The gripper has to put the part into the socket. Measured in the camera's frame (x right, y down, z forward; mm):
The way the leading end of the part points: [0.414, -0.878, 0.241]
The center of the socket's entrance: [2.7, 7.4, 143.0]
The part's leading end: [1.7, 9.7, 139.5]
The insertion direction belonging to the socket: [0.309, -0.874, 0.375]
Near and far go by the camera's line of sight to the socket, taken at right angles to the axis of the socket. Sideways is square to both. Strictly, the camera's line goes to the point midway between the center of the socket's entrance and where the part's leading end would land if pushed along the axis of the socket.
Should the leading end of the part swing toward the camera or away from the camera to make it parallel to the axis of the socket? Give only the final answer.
away
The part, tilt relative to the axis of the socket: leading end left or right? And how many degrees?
right, 6°
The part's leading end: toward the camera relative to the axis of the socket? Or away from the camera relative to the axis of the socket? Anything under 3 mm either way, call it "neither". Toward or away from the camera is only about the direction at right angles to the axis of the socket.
neither
